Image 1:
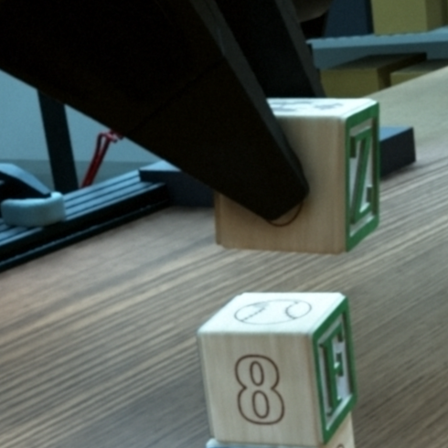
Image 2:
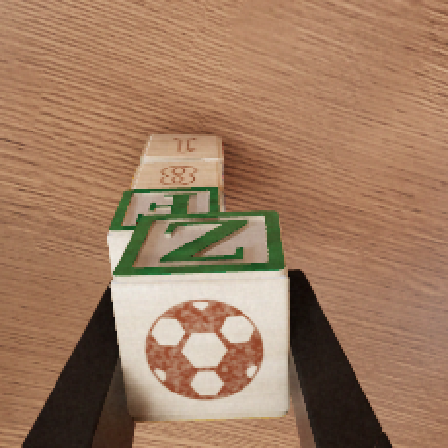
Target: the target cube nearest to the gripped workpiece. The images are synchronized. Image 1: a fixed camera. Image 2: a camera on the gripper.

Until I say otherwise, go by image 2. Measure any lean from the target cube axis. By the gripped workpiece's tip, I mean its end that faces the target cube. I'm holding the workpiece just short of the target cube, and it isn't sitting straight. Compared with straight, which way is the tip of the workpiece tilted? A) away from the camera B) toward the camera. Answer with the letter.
A

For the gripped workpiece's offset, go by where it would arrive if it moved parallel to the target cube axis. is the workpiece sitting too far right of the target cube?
yes

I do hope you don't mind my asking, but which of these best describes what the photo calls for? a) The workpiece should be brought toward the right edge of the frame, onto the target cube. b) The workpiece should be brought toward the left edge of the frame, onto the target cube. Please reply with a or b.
b

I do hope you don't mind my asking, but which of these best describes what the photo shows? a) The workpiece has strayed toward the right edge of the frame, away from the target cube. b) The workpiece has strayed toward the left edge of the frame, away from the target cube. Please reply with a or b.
a

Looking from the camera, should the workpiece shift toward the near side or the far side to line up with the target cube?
Far side

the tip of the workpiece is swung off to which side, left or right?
right

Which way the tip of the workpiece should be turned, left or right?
It should be turned to the left.
